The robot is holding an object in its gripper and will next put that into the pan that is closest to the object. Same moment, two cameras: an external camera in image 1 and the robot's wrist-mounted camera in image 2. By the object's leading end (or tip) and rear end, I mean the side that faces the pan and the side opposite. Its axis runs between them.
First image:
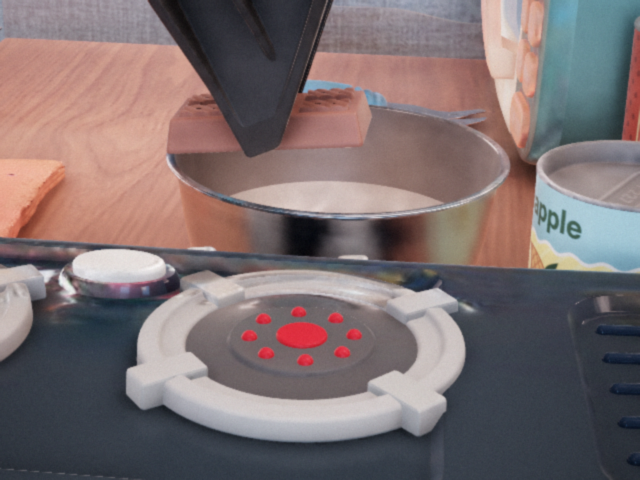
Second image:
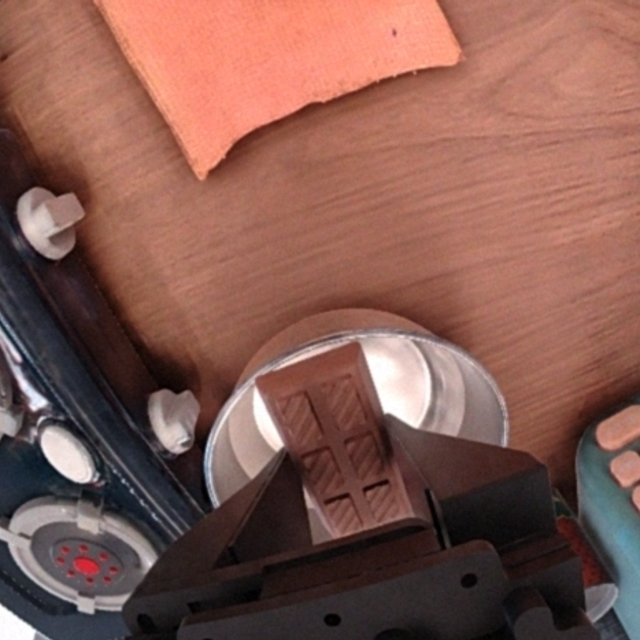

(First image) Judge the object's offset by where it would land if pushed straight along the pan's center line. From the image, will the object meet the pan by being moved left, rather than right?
No
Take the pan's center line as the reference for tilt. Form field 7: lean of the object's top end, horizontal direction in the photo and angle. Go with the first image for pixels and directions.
Left, 6°
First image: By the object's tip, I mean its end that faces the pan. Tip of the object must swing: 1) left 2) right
1
